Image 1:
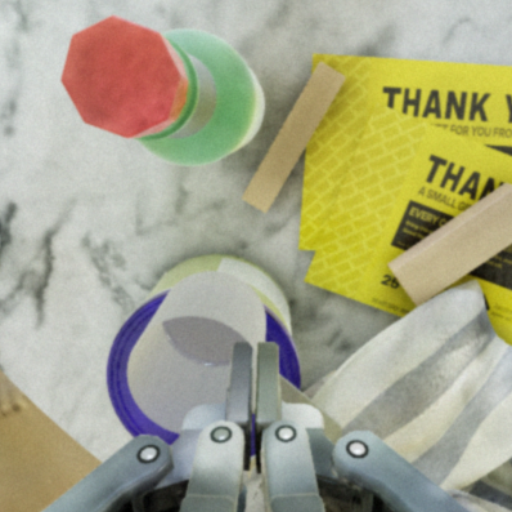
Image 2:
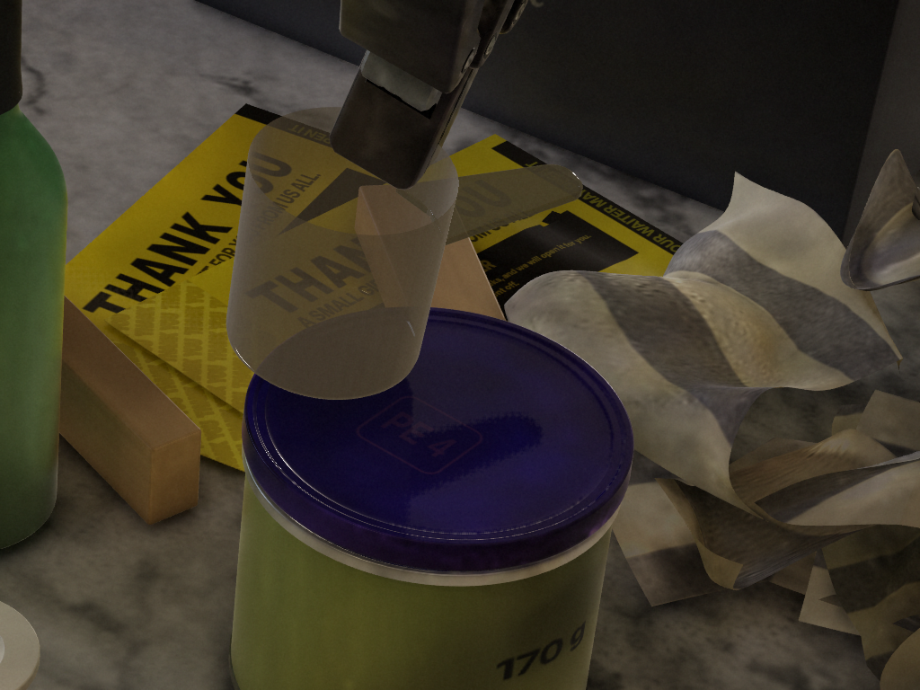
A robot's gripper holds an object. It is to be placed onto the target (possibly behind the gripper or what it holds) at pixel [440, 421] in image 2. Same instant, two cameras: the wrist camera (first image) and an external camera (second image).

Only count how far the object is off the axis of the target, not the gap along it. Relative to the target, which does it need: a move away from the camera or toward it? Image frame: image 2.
toward
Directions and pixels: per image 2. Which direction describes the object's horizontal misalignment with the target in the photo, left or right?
Left
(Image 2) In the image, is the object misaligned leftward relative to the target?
Yes
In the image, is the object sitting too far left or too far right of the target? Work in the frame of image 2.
Left
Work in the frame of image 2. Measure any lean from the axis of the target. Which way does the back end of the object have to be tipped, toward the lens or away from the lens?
Away from the lens
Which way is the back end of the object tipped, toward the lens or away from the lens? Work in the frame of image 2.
Toward the lens
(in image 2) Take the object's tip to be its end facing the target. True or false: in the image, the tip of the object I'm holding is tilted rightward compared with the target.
False
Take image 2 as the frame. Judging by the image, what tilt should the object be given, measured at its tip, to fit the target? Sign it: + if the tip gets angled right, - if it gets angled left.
3°
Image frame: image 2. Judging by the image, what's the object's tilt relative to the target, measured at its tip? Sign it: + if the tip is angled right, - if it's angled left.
-3°
